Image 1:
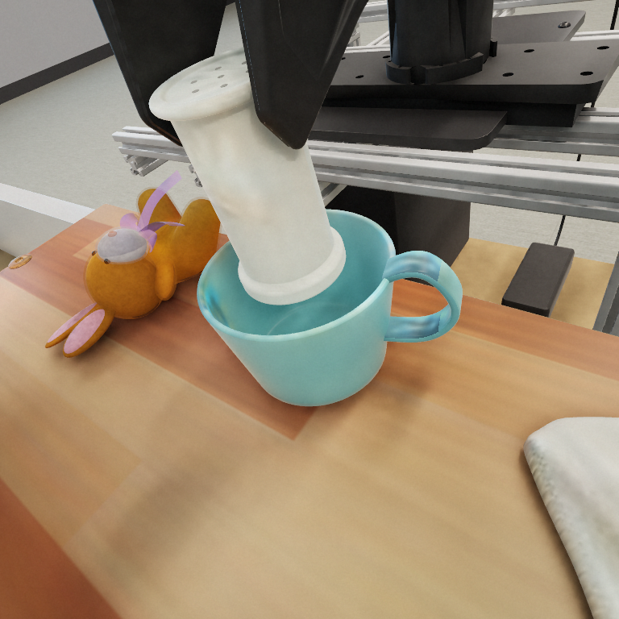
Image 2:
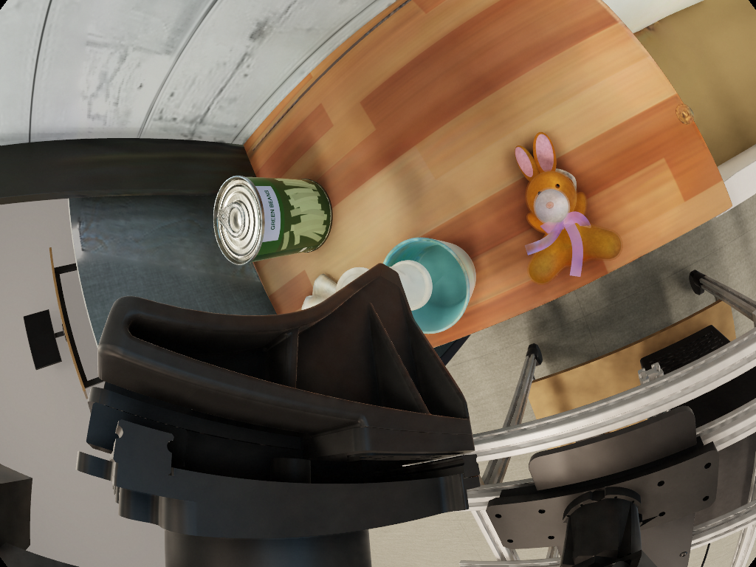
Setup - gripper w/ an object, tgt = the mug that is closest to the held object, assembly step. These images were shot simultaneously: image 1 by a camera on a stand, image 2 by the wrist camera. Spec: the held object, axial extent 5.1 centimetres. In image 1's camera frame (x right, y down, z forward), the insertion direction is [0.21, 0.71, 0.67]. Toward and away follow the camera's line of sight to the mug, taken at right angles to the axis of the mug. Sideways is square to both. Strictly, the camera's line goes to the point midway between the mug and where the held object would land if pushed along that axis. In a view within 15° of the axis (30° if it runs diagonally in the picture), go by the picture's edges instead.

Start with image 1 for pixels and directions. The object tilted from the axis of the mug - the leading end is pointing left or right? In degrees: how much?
3.4 deg right
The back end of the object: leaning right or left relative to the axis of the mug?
Left
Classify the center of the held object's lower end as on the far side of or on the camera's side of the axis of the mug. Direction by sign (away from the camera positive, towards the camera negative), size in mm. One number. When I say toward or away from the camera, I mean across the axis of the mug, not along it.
-6
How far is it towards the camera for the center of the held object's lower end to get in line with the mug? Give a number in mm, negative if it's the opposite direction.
-6
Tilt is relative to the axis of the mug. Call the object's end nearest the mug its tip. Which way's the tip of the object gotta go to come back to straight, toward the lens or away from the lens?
Toward
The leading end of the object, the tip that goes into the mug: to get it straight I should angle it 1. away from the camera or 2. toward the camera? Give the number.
2
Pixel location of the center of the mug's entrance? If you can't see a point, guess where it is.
(292, 263)
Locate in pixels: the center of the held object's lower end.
(294, 267)
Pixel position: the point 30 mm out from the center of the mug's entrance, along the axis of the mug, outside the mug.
(264, 167)
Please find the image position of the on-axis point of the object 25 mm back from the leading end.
(264, 188)
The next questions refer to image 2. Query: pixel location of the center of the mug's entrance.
(421, 287)
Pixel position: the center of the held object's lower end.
(410, 284)
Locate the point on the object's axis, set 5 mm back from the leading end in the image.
(406, 286)
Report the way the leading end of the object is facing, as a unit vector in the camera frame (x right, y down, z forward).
[0.54, -0.13, 0.83]
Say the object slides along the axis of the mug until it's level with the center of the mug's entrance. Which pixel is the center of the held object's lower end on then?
(412, 283)
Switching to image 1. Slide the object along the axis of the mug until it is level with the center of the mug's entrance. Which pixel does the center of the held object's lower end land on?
(296, 276)
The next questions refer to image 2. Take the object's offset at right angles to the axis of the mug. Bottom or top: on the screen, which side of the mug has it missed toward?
top
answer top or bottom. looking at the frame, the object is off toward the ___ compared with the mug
top
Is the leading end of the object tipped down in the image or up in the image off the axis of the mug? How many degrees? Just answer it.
3.9 deg down
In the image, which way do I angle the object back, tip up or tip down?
Tip up
